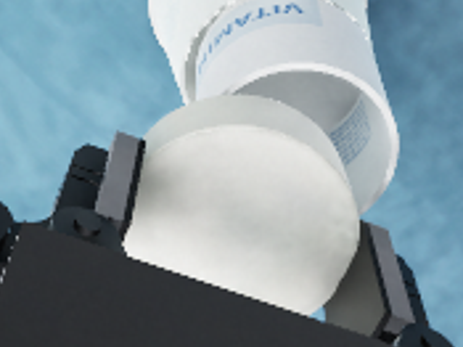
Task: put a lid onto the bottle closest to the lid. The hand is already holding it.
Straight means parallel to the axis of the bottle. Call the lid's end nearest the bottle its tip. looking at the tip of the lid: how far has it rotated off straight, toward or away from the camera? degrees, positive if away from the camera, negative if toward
+4°

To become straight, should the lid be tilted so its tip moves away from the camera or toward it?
It should be tilted so its tip moves toward the camera.

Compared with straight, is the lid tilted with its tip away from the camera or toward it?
It's tilted with its tip away from the camera.

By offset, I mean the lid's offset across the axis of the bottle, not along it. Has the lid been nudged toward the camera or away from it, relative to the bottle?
Away from it

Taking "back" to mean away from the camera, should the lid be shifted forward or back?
forward

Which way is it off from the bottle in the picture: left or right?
Left

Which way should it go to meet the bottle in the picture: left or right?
Right

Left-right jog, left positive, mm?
-15.4 mm
